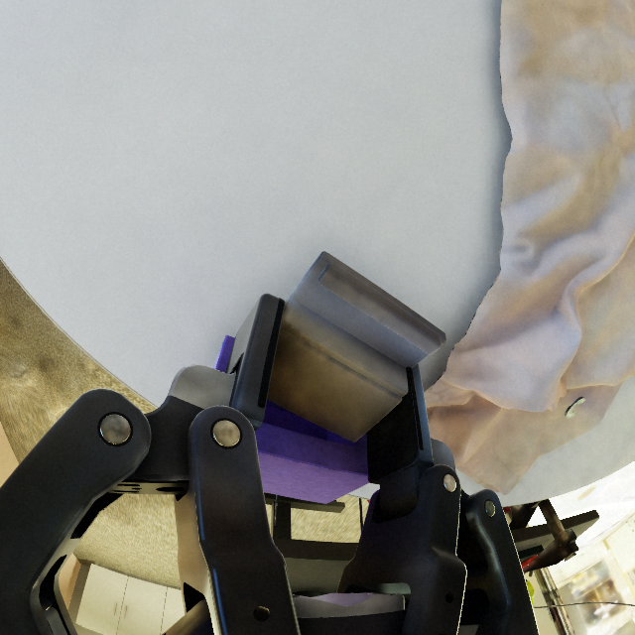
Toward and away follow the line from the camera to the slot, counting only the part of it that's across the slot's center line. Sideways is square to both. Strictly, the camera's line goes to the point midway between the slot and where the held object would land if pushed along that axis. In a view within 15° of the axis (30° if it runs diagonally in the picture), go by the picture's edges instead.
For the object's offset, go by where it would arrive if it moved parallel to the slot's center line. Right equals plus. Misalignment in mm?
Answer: -2.1 mm
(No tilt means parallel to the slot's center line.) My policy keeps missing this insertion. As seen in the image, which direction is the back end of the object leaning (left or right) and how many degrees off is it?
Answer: Right, 5 degrees
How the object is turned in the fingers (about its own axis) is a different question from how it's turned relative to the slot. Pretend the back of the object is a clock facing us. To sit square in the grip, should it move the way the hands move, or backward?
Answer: It should move backward, 9°.
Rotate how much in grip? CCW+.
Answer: +9°
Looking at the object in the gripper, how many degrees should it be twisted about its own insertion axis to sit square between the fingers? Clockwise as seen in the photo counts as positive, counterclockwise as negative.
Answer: -9°
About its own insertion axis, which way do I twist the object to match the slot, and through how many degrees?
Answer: Counterclockwise, through 9 degrees.
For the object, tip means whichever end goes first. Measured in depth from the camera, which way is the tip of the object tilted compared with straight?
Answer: Away from the camera
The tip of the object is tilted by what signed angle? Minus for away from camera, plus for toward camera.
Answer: -2°
